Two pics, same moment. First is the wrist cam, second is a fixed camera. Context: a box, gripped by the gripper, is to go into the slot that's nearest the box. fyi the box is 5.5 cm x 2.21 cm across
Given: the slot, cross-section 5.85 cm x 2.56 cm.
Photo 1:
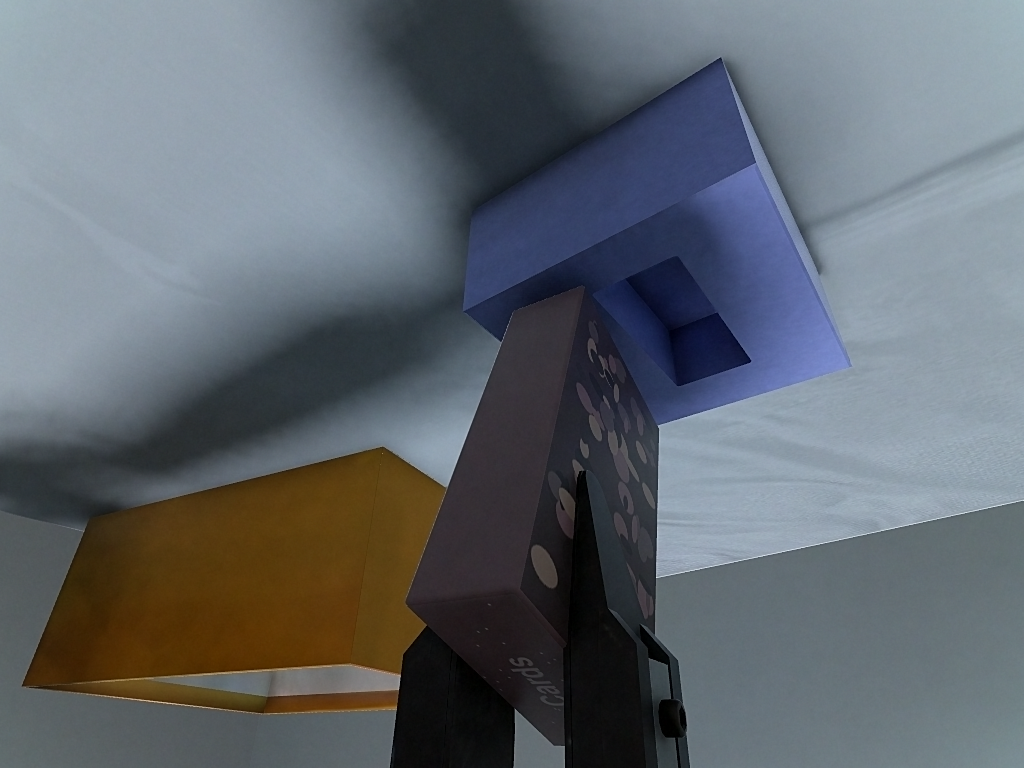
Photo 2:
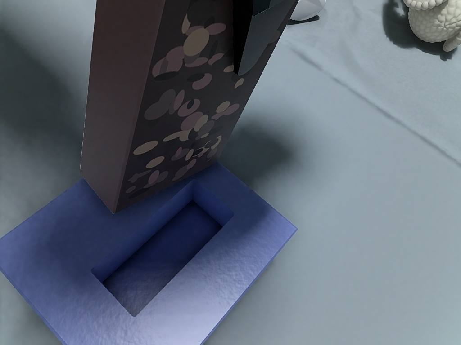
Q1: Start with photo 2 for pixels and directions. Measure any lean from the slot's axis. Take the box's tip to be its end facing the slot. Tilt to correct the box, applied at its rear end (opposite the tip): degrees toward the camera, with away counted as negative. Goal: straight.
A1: 11°
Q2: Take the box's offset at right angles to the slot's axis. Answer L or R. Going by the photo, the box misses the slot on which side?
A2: L
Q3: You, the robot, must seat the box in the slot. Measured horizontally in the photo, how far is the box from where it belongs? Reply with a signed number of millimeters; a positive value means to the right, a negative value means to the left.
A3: -2 mm
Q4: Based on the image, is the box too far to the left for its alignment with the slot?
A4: Yes
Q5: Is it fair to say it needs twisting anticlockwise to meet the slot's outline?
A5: Yes
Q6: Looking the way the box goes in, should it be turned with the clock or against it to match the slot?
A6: Against it
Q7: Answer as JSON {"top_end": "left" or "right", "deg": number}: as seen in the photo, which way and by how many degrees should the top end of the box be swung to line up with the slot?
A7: {"top_end": "left", "deg": 16}
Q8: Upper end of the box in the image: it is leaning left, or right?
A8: right
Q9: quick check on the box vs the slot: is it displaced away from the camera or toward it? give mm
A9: away from the camera, 27 mm
